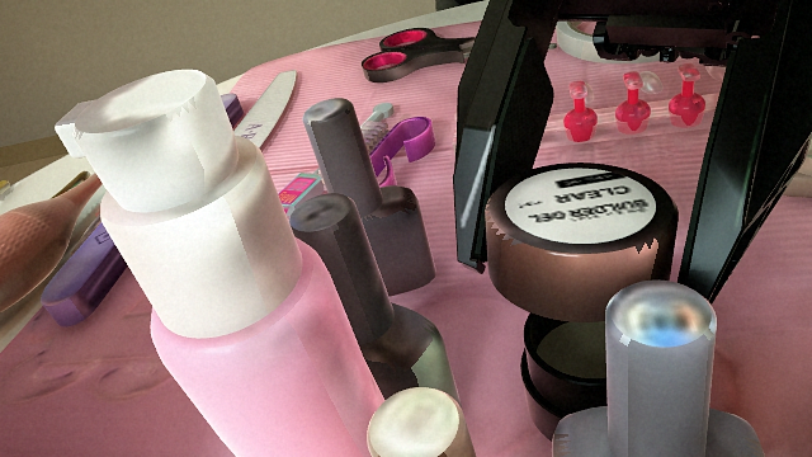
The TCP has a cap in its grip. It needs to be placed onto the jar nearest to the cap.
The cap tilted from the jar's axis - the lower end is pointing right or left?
left

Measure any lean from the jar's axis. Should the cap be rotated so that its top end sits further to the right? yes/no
no

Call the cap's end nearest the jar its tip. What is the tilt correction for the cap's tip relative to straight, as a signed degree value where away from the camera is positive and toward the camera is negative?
+5°

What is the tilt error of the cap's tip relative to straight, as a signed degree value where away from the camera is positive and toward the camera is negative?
-5°

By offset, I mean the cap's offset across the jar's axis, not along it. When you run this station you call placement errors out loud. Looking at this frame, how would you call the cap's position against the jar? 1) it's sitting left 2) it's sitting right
1

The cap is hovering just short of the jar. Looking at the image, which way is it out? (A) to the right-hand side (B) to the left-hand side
B

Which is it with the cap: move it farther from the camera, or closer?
Move it farther from the camera, 6 mm.

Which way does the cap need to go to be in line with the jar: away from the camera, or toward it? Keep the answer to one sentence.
It needs to go away from the camera.
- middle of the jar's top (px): (591, 329)
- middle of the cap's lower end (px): (575, 265)
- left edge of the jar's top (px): (522, 332)
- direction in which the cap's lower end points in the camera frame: [0.12, 0.84, 0.53]
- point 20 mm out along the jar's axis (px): (586, 267)
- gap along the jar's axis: 26 mm
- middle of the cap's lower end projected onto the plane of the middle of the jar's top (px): (583, 349)
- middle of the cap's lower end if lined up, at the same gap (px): (584, 246)
